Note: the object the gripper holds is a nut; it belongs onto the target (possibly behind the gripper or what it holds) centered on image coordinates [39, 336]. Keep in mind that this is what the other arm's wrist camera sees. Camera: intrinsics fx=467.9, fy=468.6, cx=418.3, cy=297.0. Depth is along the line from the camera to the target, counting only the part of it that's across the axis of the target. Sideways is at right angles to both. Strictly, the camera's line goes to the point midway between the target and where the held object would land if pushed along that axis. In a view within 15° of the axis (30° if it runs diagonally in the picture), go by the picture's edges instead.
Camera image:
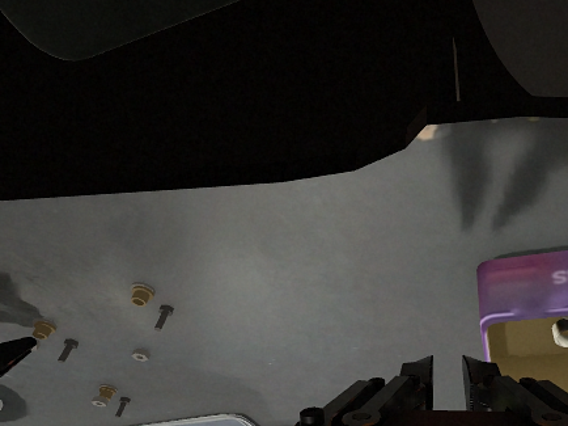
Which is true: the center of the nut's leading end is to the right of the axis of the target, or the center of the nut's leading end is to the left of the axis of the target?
Left

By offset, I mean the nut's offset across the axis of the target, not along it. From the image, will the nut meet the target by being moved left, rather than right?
No

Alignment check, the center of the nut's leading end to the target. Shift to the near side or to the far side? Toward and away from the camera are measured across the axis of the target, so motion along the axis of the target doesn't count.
Near side

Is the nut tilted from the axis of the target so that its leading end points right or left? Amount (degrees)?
1° left

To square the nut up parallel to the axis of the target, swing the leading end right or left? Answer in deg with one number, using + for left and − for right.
-1

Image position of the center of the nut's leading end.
[31, 341]

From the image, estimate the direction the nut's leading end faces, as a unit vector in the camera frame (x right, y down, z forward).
[-0.05, -0.75, 0.66]

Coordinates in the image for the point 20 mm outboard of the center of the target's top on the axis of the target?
[25, 358]

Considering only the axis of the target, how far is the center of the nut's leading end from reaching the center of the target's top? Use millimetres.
2.8 mm

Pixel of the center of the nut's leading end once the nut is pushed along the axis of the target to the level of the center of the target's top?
[33, 338]

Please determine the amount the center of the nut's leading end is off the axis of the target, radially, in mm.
7.7

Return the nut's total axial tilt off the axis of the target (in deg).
4
